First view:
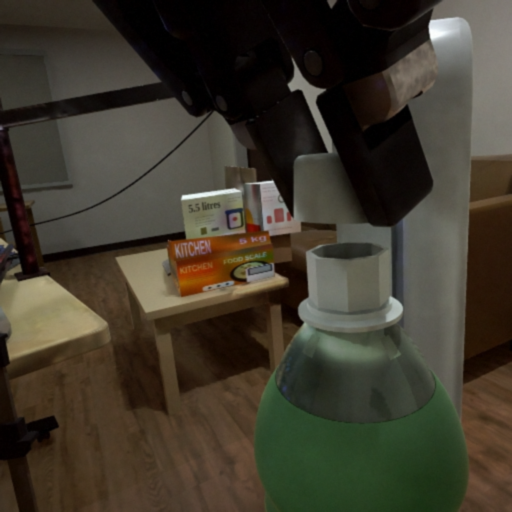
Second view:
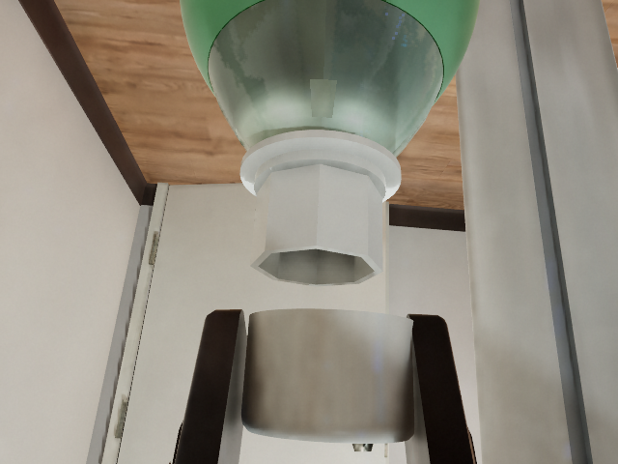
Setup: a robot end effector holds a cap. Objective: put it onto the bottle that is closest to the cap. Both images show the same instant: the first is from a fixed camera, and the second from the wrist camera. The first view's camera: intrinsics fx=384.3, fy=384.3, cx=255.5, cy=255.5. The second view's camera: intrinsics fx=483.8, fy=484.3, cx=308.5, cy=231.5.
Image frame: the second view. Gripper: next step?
Tilt the cap's rear end 4.9° towards the camera, pivoting on its leading end. Shift the cap 3.2 mm left and 1.9 mm towards the camera. Then push it straight on.

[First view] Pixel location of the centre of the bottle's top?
[346, 249]

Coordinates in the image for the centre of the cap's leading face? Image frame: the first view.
[342, 218]

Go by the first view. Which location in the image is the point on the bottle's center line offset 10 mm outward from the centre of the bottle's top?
[345, 217]

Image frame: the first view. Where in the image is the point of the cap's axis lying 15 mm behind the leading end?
[343, 169]

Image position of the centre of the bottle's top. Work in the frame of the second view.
[316, 269]

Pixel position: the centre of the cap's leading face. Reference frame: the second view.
[331, 321]

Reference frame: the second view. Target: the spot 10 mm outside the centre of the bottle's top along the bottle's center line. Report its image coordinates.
[313, 322]

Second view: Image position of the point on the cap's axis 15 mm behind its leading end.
[328, 408]

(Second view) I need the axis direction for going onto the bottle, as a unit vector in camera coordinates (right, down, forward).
[0.06, -0.93, 0.38]

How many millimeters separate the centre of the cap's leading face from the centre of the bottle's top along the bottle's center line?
9.1 mm

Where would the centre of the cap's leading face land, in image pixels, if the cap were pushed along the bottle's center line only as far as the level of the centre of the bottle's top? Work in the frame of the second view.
[333, 273]

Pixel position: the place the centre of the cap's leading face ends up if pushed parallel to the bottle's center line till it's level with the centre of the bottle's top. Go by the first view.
[343, 247]
